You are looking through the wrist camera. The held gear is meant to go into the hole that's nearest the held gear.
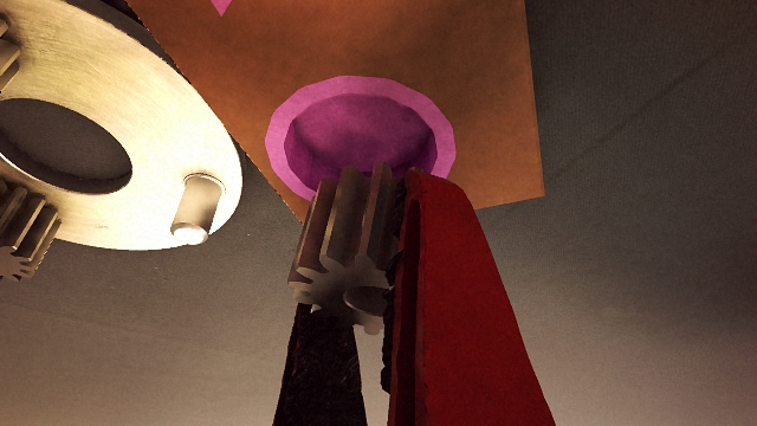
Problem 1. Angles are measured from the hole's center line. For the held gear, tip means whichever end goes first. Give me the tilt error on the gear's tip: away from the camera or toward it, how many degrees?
Toward the camera, 2°

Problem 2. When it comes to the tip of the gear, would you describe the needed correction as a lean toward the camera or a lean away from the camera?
Away

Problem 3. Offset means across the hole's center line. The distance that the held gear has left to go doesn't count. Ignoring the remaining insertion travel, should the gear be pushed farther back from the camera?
Yes.

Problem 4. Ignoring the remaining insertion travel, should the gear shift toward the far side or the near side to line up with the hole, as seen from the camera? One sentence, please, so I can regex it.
It should shift toward the far side.

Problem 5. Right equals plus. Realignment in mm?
-8.9 mm

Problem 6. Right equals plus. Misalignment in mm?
8.9 mm

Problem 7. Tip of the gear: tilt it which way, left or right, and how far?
7° to the left
